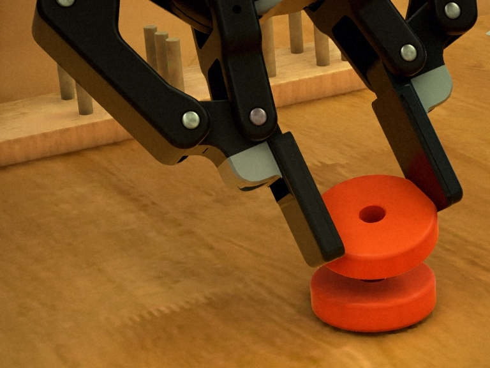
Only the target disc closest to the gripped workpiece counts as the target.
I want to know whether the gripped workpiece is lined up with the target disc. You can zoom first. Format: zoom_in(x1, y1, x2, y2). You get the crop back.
zoom_in(220, 118, 470, 368)
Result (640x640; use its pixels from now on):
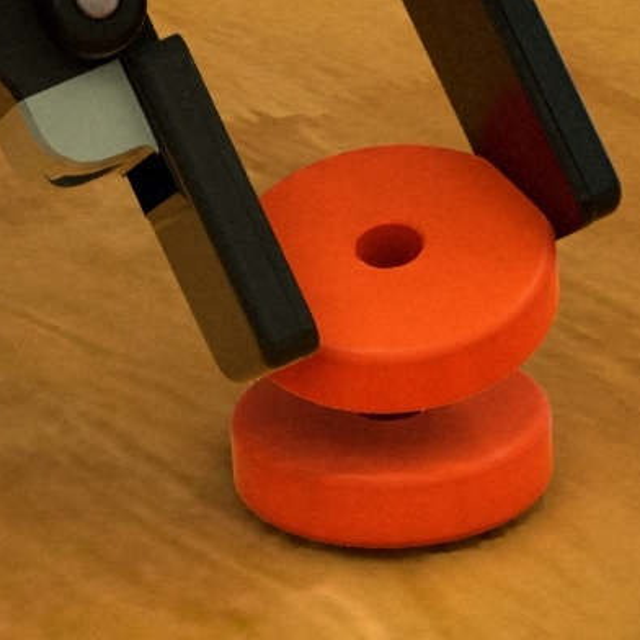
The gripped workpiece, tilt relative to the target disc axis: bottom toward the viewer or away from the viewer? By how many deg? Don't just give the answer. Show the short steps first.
If it were straight, the gripped workpiece would be seen about 66° from end-on
It's seen about 48° from end-on
Its rear end leans 66 - 48 = 18° toward the viewer, so its bottom points away from the viewer
So: 18 degrees away
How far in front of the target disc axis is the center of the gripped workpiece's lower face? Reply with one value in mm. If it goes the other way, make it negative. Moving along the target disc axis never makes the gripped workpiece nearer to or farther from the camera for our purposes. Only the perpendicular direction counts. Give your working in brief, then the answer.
Bottom at (396,305), target disc at (389,404)
Gap along the axis ≈ 13.2 mm
Pushed straight on, it lands at (401,409)
Its miss has a component of 5.2 px toward the viewer
Scale that way ≈ 3.67 px/mm
Offset = 5.2 / 3.67 = 1.4 mm
So: +1.4
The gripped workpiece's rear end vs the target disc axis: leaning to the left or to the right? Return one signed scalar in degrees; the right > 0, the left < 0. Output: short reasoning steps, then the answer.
Bottom at (396,305)
10 mm back along its center line: (388,240)
If it were straight, that would be at (392,225)
The difference has a component of 4.8 px to the left
At about 8.78 px/mm, that's 4.8 / 8.78 = 0.5 mm
Its rear end leans asin(0.5 / 10) = 3° that way, so its bottom points to the right
So: -3
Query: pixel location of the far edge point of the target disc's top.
(386,338)
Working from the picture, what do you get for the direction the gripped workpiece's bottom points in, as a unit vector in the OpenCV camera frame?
[0.15, 0.77, 0.62]
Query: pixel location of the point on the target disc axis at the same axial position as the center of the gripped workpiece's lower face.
(384,301)
